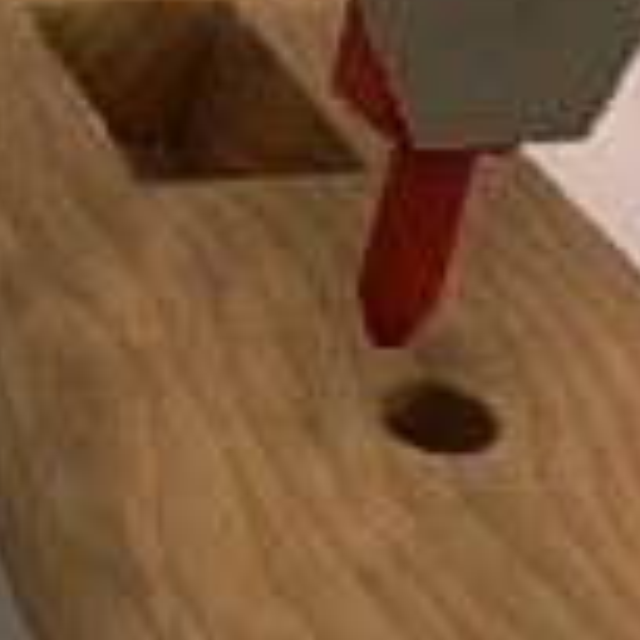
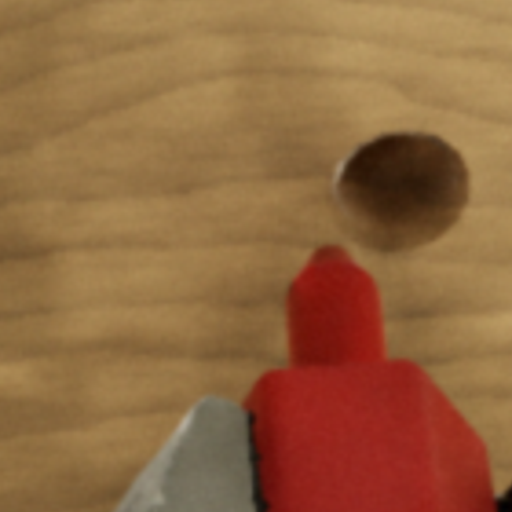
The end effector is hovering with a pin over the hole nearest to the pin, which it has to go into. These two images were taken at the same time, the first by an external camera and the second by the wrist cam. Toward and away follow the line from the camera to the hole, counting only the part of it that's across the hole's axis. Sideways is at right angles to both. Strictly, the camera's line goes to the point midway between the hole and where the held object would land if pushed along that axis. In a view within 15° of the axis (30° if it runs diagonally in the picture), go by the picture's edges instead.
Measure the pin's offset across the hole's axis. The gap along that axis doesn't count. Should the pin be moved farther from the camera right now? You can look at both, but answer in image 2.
No
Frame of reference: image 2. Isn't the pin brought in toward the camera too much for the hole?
No
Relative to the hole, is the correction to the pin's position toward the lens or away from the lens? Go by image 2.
Toward the lens
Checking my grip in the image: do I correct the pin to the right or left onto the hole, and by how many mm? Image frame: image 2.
Right, 6.4 mm
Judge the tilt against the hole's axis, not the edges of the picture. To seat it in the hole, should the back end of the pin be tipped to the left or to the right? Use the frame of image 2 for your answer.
right
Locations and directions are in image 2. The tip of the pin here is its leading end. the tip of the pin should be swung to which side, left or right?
left
